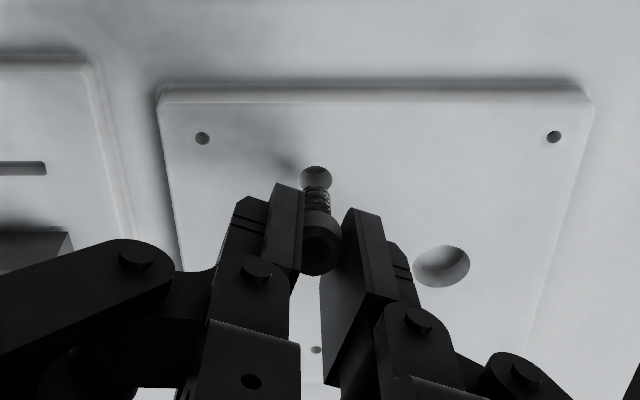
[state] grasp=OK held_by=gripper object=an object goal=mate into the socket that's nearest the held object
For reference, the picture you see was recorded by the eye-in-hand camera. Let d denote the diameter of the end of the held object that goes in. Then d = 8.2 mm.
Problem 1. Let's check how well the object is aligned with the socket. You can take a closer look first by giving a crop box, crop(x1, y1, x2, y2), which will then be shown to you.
crop(250, 110, 420, 280)
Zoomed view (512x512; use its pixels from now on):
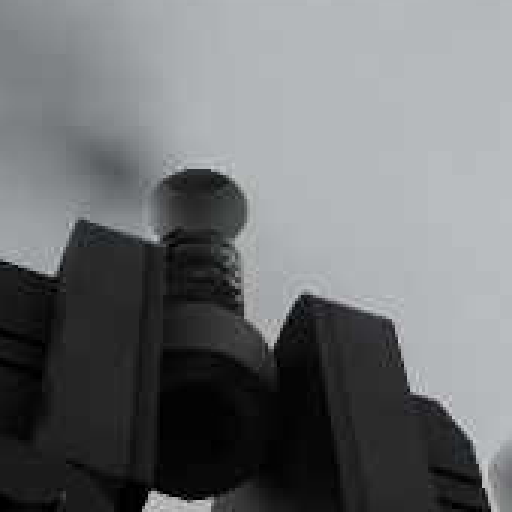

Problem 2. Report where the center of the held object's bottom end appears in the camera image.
[194, 268]

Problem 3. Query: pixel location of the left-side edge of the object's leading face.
[146, 268]

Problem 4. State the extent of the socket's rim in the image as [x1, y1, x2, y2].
[147, 170, 246, 251]

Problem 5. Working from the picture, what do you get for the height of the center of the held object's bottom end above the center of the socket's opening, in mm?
8.3 mm

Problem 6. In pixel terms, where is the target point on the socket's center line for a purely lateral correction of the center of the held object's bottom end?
[197, 267]

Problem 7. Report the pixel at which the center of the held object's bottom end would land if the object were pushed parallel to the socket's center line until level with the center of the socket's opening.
[194, 212]

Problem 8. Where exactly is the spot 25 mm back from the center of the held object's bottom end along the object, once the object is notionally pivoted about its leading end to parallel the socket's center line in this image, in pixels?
[197, 467]

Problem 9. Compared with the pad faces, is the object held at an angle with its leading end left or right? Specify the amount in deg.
Right, 1 degree

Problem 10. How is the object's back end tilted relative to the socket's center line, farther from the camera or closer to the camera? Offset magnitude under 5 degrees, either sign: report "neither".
Closer

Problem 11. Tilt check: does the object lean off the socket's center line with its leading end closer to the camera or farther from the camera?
Farther

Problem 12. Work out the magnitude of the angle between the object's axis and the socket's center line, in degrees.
13 degrees
